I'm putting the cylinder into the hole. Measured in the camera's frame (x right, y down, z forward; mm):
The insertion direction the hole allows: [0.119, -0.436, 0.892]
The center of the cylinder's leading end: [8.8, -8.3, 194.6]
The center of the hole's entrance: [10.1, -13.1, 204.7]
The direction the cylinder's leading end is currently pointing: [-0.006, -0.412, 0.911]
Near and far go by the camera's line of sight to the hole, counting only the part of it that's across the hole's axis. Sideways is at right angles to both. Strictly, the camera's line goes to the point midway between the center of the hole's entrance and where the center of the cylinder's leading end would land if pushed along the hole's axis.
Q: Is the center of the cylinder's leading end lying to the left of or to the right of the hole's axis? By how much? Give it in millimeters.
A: 0 mm

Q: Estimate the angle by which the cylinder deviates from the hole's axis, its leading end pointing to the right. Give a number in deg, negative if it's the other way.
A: -7

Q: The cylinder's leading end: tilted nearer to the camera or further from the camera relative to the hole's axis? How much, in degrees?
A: 3° further
